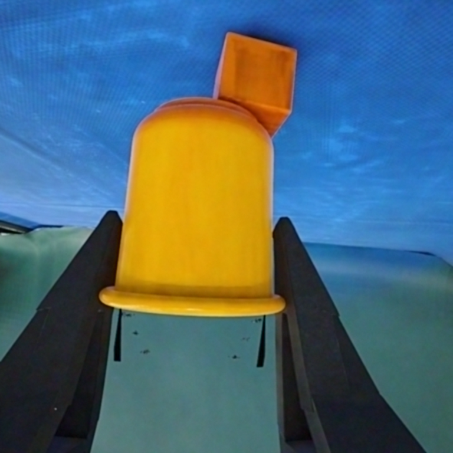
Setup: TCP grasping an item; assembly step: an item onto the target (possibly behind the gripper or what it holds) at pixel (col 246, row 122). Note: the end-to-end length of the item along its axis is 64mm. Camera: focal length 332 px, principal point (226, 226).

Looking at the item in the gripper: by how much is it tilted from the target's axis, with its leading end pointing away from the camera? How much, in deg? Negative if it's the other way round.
-4

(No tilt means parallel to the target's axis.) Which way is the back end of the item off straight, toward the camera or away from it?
Away from the camera, by 4°.

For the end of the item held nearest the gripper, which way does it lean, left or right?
right

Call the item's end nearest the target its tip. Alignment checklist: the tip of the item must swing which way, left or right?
right

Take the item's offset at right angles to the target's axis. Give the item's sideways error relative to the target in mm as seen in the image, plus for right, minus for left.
-15 mm

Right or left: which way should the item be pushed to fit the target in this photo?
It should be pushed to the right.
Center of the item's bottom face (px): (205, 124)
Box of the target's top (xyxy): [207, 95, 292, 143]
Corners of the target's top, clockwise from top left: (217, 95), (292, 112), (269, 143), (207, 131)
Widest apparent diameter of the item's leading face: 106 px
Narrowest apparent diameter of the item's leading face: 47 px
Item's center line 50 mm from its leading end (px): (196, 262)
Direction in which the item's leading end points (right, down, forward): [0.05, -0.99, 0.14]
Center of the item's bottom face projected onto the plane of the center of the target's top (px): (207, 116)
